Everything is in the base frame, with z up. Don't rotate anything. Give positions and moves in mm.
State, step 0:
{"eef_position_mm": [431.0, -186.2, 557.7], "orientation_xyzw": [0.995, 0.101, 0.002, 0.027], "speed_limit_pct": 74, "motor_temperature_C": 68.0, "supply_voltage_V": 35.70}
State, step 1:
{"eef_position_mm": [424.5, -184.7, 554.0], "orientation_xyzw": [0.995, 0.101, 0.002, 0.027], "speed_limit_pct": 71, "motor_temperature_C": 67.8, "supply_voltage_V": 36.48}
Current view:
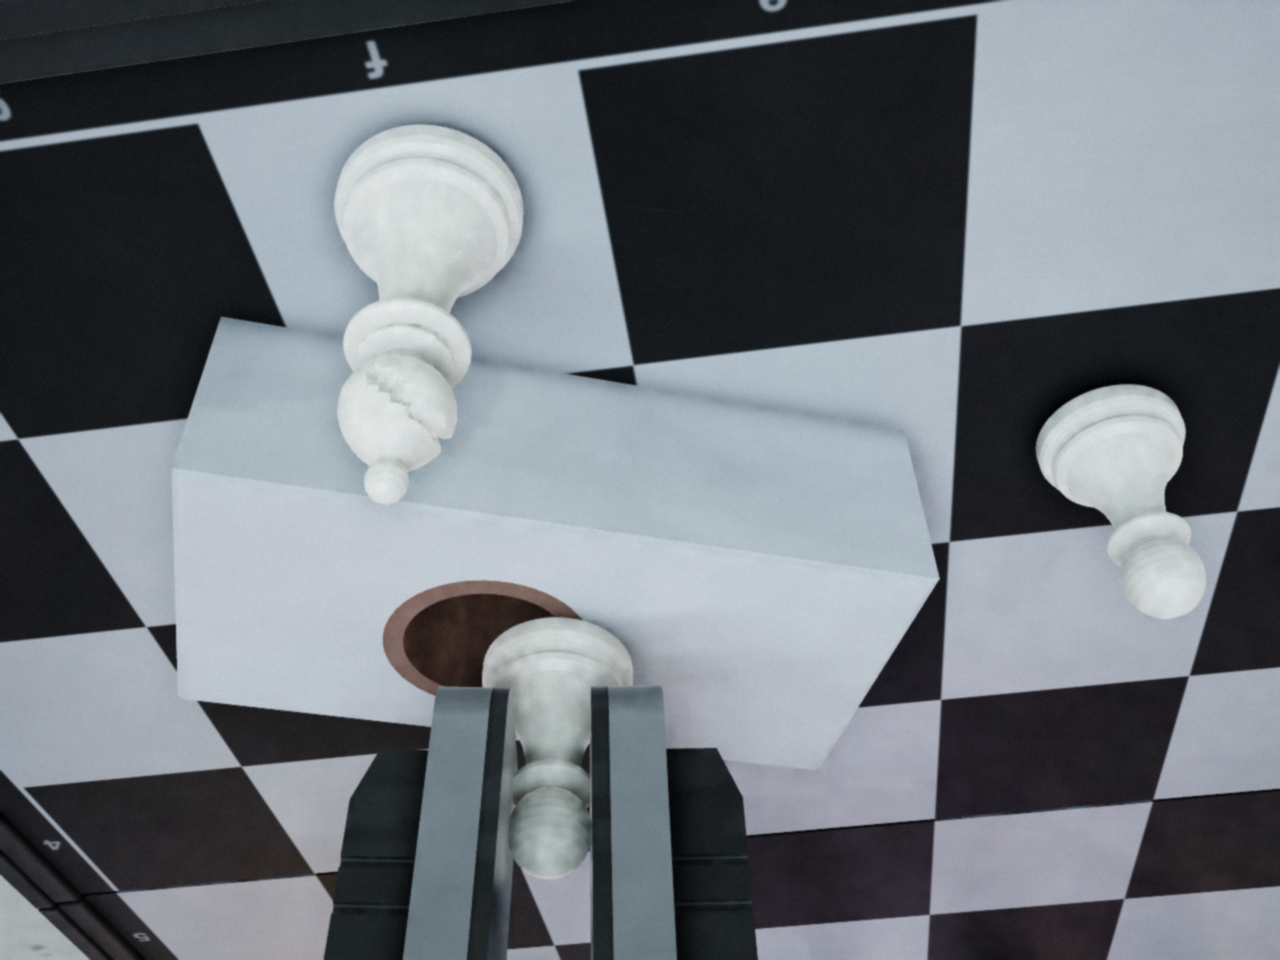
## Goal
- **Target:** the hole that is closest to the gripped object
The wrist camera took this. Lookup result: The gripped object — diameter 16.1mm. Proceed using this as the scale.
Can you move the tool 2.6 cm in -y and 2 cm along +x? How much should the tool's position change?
[20.0, -26.0, 0.0]
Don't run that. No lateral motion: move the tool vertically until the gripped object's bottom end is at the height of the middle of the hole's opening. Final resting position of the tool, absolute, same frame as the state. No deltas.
[424.5, -184.7, 553.2]
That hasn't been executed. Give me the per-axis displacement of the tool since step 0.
[-6.5, 1.5, -3.7]
